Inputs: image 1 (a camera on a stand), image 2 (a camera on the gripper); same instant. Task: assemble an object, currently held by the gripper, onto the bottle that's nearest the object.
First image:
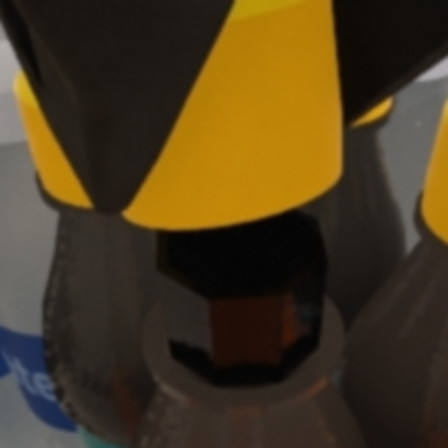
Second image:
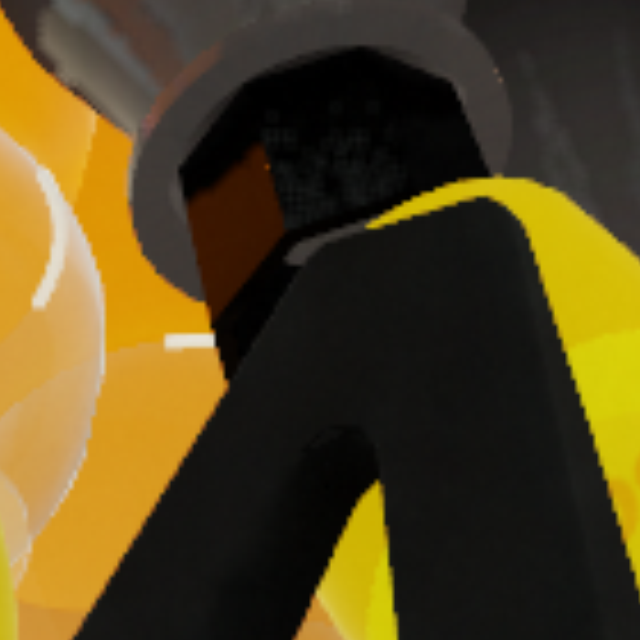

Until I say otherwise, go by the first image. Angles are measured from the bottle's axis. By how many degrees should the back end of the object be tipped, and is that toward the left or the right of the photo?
8°, toward the right.

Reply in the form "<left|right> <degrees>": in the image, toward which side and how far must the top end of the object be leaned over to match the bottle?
right 8

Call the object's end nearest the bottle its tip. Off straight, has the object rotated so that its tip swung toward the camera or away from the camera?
Toward the camera

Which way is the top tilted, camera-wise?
Away from the camera.

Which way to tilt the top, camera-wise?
Toward the camera.

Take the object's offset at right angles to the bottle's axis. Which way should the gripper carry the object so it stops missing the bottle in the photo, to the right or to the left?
It should carry it to the right.

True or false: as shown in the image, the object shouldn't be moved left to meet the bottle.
True

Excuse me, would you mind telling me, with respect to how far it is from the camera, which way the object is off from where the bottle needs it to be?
Too far from the camera
